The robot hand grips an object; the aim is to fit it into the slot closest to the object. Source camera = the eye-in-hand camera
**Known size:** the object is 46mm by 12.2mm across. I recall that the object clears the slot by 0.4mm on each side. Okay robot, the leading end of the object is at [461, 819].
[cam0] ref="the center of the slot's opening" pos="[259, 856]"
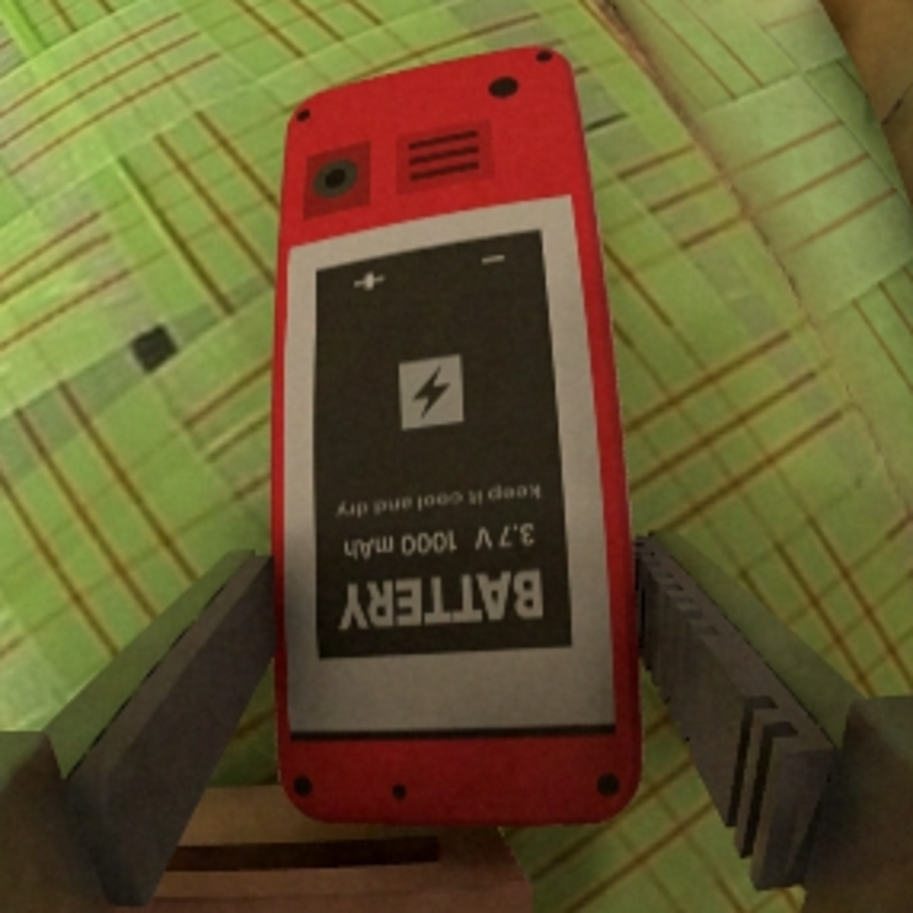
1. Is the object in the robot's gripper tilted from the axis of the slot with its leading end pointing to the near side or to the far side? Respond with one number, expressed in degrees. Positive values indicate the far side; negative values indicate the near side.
-3
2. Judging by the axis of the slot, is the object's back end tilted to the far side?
yes
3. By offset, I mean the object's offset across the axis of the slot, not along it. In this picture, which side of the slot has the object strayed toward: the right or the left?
It has strayed toward the right.
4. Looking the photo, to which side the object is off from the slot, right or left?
Right
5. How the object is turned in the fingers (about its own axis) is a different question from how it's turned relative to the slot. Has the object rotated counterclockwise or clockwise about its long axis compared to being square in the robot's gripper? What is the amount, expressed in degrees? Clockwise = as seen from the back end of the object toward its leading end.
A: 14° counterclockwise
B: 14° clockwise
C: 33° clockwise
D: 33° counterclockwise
B
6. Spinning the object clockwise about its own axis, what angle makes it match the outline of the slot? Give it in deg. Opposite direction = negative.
-19
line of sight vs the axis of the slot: 75°
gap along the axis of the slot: 3.6 mm
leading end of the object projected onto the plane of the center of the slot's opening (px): [463, 846]
